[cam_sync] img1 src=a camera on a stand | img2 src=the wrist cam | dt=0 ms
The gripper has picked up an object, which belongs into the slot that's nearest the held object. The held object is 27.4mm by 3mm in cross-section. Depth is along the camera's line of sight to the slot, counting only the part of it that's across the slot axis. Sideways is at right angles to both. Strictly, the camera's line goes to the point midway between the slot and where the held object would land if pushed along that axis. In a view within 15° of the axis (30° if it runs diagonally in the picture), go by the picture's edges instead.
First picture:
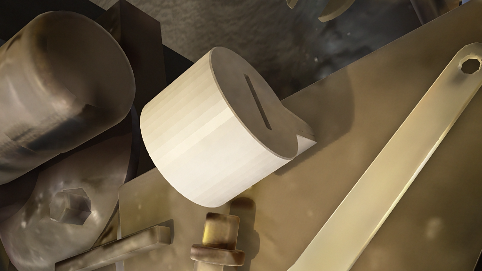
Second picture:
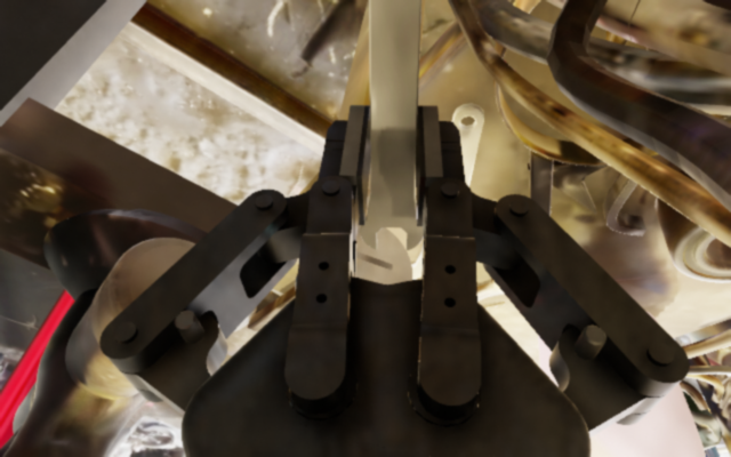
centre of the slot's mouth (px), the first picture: [257, 100]
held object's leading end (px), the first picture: [304, 13]
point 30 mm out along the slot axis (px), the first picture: [319, 55]
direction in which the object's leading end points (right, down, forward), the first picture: [-0.53, 0.84, 0.10]
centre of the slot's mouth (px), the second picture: [368, 258]
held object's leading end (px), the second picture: [391, 248]
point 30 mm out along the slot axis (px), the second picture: [395, 227]
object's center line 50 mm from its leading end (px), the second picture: [392, 162]
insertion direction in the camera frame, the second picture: [-0.43, 0.55, 0.72]
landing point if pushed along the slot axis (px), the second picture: [357, 286]
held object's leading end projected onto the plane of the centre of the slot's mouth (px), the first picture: [225, 76]

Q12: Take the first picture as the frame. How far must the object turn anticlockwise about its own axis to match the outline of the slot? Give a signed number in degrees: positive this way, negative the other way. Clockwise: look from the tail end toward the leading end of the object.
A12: -2

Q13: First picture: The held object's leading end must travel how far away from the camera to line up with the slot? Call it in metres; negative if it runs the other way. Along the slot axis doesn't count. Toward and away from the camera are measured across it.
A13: 0.0122

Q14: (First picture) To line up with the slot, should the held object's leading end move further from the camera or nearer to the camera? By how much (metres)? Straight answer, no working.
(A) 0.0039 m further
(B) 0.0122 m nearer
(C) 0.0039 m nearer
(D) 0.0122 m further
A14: D

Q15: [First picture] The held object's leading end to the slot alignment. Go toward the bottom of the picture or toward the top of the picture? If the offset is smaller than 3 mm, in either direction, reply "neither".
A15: down

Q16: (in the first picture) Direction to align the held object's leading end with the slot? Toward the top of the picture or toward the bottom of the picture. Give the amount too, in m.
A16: down, 0.0146 m

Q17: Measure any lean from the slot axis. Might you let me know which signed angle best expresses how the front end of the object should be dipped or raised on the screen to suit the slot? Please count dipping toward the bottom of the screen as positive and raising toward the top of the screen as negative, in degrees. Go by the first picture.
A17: -20°

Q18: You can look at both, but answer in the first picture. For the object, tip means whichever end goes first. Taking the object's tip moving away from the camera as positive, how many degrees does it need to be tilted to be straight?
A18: 19°

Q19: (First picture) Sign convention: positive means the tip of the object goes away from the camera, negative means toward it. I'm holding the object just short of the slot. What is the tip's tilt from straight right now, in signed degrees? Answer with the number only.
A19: -19
